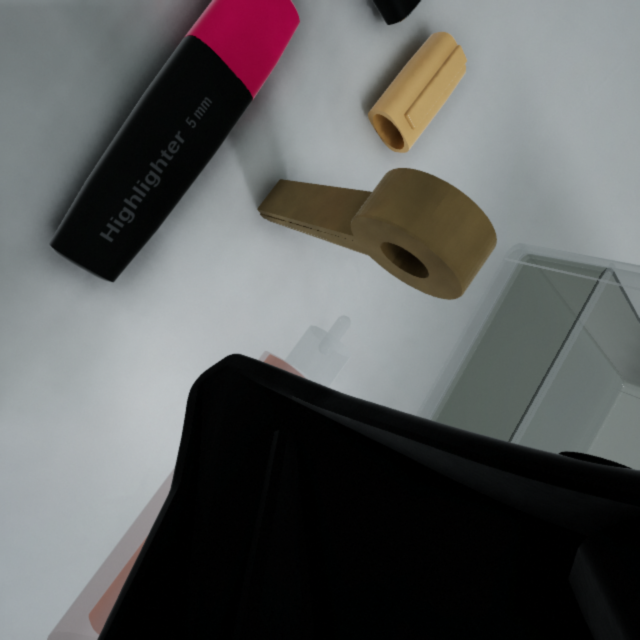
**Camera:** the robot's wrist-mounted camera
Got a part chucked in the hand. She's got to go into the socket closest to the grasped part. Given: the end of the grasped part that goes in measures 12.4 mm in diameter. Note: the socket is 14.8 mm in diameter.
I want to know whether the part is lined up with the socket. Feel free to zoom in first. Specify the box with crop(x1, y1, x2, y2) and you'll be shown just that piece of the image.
crop(240, 130, 490, 380)
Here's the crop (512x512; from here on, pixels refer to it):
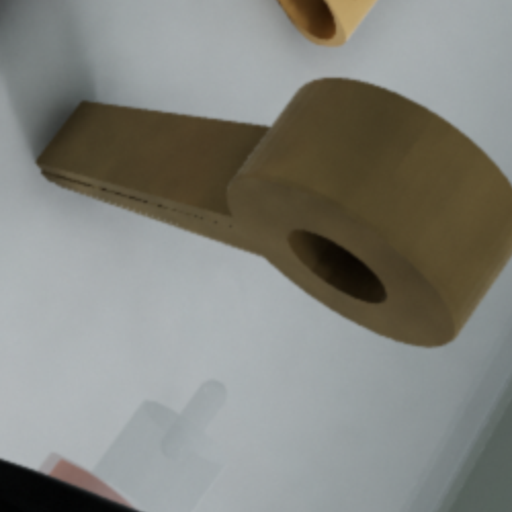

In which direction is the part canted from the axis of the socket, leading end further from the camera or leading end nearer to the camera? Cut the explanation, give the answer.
further

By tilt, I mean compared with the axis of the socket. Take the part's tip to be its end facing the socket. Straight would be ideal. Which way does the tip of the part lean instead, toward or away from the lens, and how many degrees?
Away from the lens, 8°

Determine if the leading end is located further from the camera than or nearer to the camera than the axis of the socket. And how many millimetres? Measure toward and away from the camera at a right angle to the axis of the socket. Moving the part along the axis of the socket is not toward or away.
4 mm nearer

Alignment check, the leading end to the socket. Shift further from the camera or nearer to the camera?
further
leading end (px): [220, 382]
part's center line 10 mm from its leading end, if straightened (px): [172, 449]
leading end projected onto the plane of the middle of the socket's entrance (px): [319, 244]
